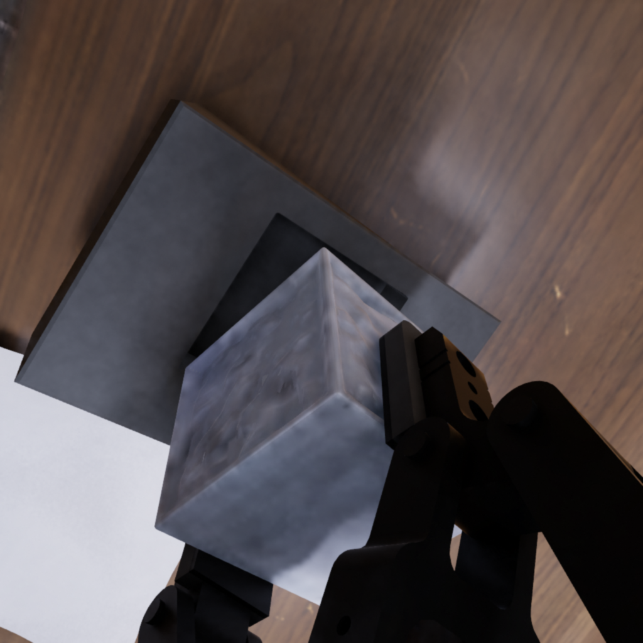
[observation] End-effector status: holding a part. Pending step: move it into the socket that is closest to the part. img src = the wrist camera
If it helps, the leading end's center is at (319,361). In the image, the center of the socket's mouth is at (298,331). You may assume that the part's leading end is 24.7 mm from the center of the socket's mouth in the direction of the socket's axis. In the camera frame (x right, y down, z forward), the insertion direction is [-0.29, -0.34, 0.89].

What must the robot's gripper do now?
Swing the part's back end 13.6° right and 16.9° toward the top of the picture, pivoting on its leading end. Roll it 7.4° counterclockwise, as seen from its back end. Then slide it straight in.
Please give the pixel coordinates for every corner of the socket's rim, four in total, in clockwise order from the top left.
(276,211), (409,297), (316,433), (177,367)
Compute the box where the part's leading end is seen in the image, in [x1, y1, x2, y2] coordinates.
[184, 244, 452, 450]
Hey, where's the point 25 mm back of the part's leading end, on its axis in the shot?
(323,429)
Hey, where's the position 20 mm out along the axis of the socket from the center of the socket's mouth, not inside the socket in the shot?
(316,356)
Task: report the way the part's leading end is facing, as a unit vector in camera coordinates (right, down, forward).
[-0.05, -0.61, 0.79]
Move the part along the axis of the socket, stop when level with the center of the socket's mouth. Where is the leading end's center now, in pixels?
(296,330)
